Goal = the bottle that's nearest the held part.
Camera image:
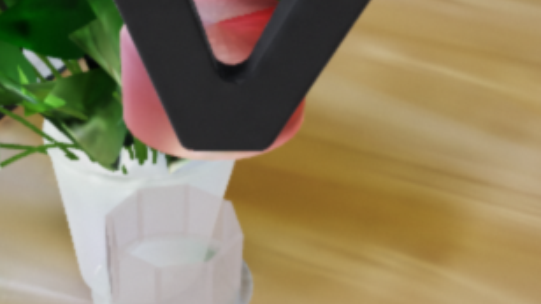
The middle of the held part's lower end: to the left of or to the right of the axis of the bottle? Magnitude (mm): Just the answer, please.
right, 7.1 mm
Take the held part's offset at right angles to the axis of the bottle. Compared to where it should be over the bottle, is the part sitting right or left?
right
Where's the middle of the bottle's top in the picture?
(173, 224)
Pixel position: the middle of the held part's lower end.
(213, 109)
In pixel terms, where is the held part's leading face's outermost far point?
(213, 64)
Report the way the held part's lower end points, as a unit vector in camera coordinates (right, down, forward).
[-0.03, 0.86, 0.51]
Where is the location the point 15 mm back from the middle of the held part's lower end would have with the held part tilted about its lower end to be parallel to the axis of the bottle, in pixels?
(216, 34)
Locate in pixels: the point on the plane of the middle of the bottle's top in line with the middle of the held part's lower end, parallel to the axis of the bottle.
(209, 223)
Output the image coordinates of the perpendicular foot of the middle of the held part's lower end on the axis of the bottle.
(174, 110)
